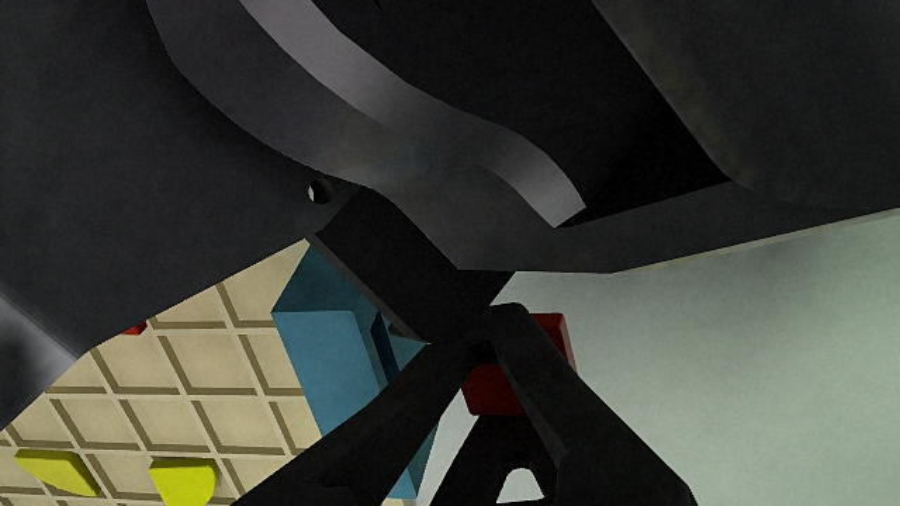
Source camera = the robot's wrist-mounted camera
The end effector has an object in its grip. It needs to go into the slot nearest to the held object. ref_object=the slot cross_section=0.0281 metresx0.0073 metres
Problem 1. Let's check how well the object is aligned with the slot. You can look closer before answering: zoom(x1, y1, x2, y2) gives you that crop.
zoom(260, 126, 640, 506)
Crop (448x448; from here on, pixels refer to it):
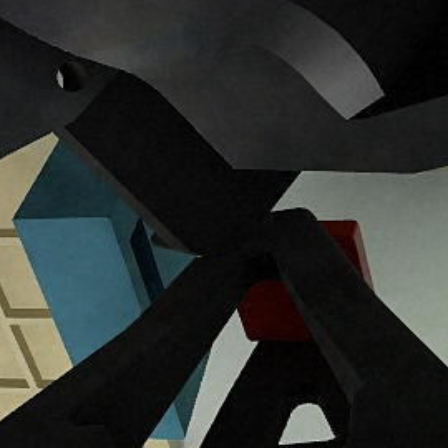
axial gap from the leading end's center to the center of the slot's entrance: 17 mm
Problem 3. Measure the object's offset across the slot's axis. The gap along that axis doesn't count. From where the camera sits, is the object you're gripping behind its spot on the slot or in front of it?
In front
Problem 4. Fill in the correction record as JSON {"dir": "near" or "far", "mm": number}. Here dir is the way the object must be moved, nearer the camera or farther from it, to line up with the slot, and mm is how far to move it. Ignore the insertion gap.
{"dir": "far", "mm": 4}
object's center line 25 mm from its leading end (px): (367, 284)
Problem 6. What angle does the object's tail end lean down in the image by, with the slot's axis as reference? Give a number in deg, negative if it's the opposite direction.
0
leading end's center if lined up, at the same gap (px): (239, 283)
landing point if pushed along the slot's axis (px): (145, 284)
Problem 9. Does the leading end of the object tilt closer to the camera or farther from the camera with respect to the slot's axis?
farther
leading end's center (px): (233, 284)
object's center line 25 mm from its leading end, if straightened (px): (370, 283)
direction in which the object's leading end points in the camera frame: [-0.93, 0.05, 0.37]
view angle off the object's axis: 68 degrees
